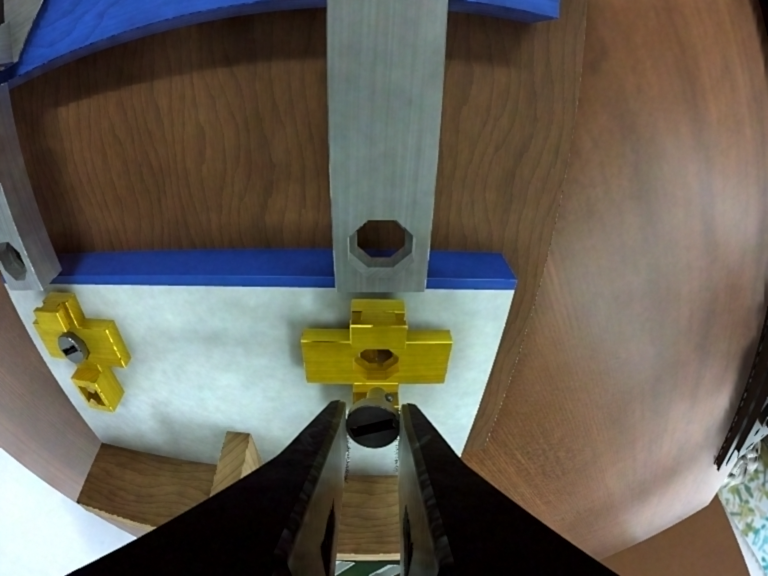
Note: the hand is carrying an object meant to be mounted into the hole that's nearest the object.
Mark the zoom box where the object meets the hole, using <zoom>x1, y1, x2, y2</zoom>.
<zoom>270, 280, 460, 470</zoom>
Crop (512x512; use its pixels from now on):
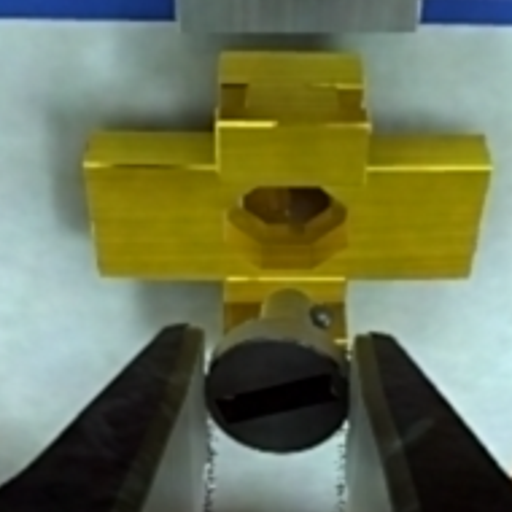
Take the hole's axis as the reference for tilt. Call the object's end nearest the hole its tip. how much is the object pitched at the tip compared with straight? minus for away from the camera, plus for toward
-19°
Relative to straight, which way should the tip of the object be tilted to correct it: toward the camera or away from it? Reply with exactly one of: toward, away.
toward
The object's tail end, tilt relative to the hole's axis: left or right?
left
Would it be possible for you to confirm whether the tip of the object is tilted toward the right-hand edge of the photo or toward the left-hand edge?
It is tilted toward the right-hand edge.
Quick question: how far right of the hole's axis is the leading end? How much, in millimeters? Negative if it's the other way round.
0
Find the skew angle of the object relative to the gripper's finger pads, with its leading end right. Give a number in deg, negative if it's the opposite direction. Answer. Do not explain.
3
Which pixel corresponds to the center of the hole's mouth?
[287, 228]
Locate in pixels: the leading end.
[289, 304]
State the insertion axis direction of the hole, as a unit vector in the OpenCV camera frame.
[-0.03, -0.56, 0.83]
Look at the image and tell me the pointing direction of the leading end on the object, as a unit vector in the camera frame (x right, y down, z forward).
[0.05, -0.25, 0.97]
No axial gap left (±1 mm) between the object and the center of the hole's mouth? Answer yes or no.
no
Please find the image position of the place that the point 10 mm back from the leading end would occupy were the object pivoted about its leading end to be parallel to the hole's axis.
[291, 376]
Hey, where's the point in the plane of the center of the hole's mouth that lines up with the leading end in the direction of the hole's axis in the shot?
[287, 228]
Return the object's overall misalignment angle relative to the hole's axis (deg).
20
